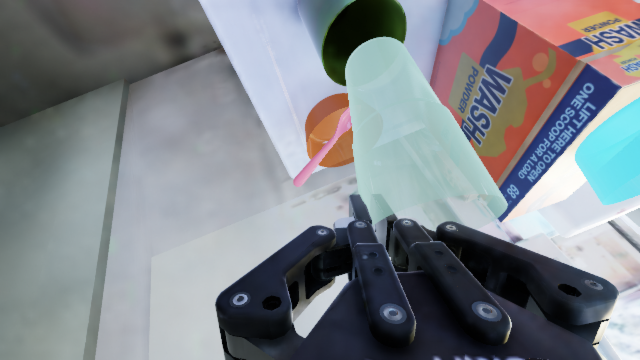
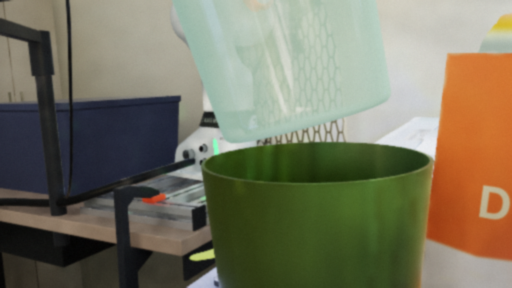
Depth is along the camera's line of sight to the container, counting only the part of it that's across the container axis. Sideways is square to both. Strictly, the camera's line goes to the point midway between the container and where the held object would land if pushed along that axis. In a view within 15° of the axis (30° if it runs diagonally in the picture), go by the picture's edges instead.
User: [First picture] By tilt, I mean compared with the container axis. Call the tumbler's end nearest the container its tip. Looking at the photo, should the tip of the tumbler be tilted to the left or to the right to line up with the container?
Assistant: To the left.
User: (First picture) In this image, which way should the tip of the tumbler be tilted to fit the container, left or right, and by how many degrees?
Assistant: Left, 13 degrees
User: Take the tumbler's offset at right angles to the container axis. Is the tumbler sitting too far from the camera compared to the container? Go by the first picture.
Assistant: Yes
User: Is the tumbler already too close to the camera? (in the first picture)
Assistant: No
